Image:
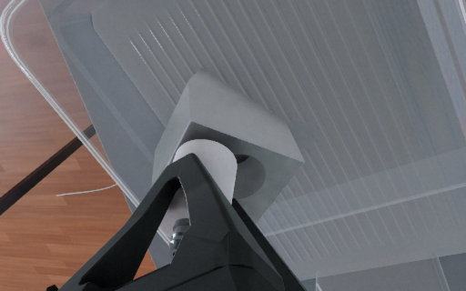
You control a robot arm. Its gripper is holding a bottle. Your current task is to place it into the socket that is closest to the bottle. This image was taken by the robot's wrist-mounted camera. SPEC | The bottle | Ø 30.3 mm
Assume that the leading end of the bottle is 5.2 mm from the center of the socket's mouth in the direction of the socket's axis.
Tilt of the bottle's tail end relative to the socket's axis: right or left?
Left
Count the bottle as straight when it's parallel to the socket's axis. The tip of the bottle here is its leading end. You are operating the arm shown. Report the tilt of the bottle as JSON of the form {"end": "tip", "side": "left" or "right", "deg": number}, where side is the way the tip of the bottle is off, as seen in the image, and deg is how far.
{"end": "tip", "side": "right", "deg": 14.9}
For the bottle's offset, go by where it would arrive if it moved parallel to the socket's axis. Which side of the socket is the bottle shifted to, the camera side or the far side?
The camera side, 19 mm.
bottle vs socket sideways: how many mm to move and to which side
13 mm, right
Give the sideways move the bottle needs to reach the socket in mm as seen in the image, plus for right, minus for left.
+13 mm
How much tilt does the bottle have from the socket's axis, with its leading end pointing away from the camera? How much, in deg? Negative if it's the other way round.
-6.2
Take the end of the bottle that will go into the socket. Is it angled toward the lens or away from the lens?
Toward the lens
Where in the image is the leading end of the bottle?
(206, 160)
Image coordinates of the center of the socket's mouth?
(236, 178)
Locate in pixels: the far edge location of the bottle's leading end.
(211, 180)
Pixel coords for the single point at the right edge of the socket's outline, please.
(265, 173)
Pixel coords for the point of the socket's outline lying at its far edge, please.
(238, 199)
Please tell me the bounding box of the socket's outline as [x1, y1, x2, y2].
[205, 154, 265, 199]
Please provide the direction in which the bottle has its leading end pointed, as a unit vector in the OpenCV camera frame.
[0.12, -0.69, 0.72]
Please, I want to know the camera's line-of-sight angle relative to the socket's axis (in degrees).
42.6°
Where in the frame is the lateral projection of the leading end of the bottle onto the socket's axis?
(237, 184)
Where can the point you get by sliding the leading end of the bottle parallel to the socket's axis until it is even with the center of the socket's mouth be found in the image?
(206, 154)
